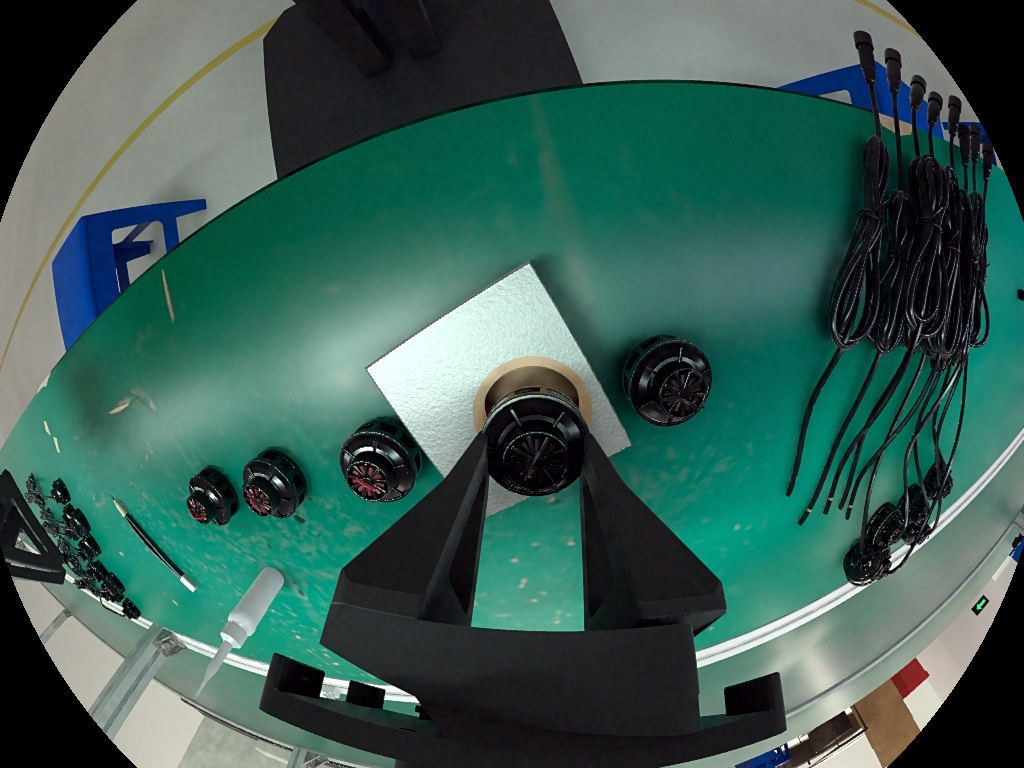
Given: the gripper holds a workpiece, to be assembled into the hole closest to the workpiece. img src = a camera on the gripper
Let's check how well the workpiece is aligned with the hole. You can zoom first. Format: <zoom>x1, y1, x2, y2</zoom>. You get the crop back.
<zoom>450, 360, 630, 540</zoom>
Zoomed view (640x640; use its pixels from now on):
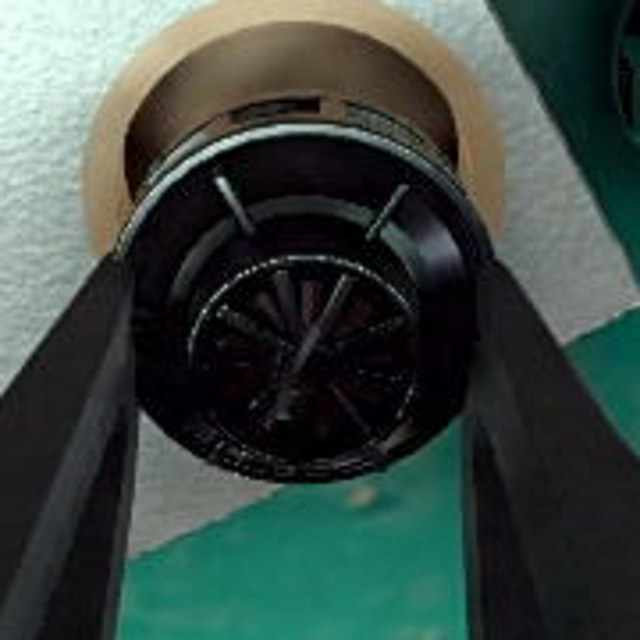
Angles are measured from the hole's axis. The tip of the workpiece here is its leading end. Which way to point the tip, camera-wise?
Toward the camera.
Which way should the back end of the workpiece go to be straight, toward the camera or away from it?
Away from the camera, by 5°.
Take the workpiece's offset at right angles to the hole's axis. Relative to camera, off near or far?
Far
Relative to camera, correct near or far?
Near
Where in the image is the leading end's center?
[302, 263]
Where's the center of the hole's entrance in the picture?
[294, 195]
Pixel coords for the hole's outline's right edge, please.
[472, 180]
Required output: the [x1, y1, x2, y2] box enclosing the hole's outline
[114, 20, 471, 352]
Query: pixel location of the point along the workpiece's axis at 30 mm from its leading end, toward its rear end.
[306, 384]
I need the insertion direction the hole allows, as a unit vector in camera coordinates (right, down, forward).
[0.02, -0.30, 0.95]
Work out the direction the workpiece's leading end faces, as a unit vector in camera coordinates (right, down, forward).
[0.05, -0.22, 0.97]
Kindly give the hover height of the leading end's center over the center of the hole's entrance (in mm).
5 mm
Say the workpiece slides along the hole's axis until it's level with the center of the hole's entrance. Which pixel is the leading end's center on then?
[300, 245]
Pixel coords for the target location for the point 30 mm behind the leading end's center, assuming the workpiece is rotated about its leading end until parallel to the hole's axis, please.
[312, 410]
